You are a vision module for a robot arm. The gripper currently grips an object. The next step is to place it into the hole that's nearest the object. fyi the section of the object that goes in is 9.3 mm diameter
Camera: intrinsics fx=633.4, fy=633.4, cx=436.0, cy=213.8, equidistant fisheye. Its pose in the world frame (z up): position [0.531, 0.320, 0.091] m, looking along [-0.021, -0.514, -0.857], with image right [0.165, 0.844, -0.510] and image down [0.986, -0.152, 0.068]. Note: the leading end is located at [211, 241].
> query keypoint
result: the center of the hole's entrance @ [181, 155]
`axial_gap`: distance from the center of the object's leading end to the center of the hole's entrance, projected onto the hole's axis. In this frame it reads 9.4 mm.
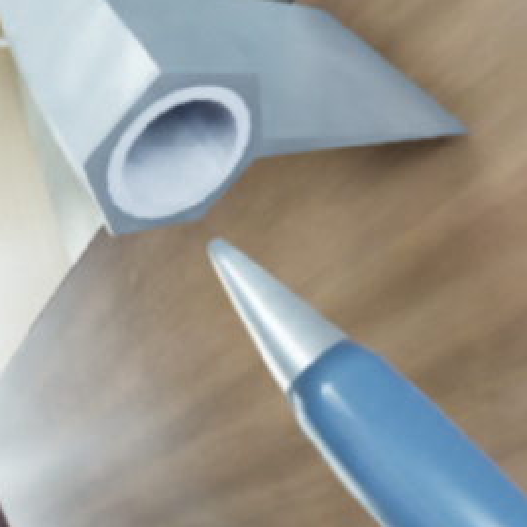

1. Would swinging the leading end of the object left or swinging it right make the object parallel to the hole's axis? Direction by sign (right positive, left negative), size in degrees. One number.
1
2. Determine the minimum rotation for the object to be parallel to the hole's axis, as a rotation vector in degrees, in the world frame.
[3, -4, 3]
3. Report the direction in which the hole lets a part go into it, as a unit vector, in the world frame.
[-0.76, -0.65, 0.00]
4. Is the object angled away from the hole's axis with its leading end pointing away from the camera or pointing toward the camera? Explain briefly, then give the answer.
Leading end at [211, 241]
20 mm back along its center line: [360, 413]
If it were straight, that would be at [353, 413]
The difference has a component of 5.5 px away from the camera
At about 2.76 px/mm, that's 5.5 / 2.76 = 2.0 mm
Its rear end leans asin(2.0 / 20) = 6° that way, so its leading end points toward the camera
So: Toward
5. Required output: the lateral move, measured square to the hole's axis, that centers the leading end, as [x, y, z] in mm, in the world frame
[-1.6, 1.8, -1.2]
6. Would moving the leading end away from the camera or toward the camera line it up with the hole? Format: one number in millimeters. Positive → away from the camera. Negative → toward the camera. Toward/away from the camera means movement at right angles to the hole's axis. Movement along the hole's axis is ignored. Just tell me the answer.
-0.7
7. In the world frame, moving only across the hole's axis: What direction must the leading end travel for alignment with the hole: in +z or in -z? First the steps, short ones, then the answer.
Move right ≈ 2.6 mm, along [-0.49, 0.57, -0.65]
Move away from the camera ≈ -0.7 mm, along [0.43, -0.49, -0.76]
z: 2.6 × -0.65 + -0.7 × -0.76 = -1.2 mm
So: -z
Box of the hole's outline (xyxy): [122, 99, 237, 207]
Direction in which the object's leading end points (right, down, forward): [-0.69, -0.68, 0.26]
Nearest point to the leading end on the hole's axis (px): [231, 219]
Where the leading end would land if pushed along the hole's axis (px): [163, 175]
